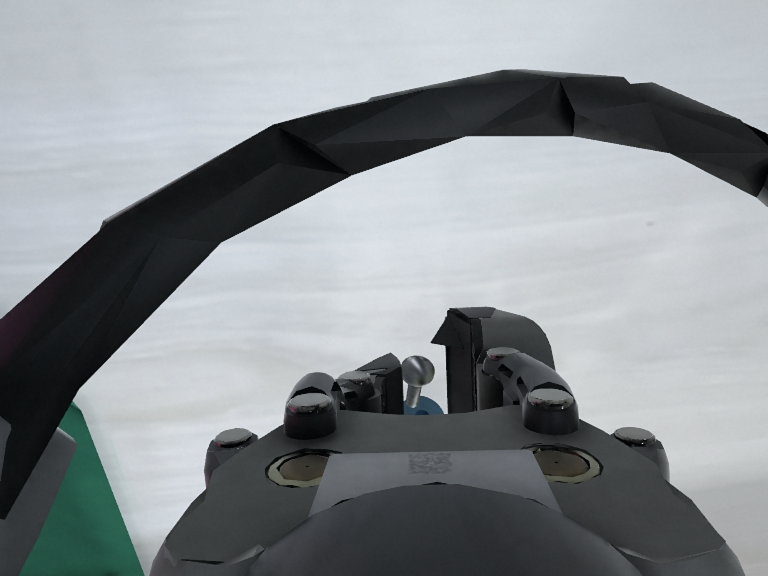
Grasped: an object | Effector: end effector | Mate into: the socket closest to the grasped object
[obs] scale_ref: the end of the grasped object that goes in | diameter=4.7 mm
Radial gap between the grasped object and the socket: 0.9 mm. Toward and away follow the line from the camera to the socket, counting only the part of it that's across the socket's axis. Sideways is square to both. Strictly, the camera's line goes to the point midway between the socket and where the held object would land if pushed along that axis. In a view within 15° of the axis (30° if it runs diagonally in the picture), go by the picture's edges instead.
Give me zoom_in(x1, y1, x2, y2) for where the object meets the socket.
zoom_in(320, 330, 460, 470)
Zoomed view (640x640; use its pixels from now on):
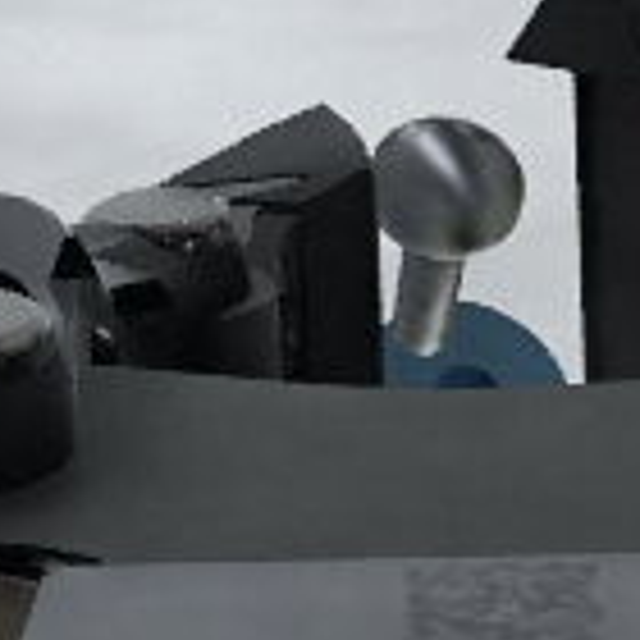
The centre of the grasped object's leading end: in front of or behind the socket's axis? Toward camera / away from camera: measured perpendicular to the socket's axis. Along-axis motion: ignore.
in front
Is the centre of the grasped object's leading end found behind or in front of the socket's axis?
in front
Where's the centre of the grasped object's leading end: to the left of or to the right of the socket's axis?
left
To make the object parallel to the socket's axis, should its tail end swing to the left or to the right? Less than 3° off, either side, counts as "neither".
right
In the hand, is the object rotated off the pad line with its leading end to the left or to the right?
left
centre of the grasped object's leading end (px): (420, 332)
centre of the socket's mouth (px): (470, 400)
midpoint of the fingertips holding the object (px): (449, 242)
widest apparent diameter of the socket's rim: 78 px
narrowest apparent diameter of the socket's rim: 64 px
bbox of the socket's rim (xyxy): [433, 365, 506, 435]
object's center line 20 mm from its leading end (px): (444, 191)
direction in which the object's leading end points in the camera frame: [-0.05, 0.68, 0.74]
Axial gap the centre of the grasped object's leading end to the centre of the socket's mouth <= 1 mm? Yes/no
no
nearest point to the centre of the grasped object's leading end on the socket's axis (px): (528, 317)
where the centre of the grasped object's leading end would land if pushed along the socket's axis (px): (366, 415)
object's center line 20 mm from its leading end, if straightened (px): (504, 203)
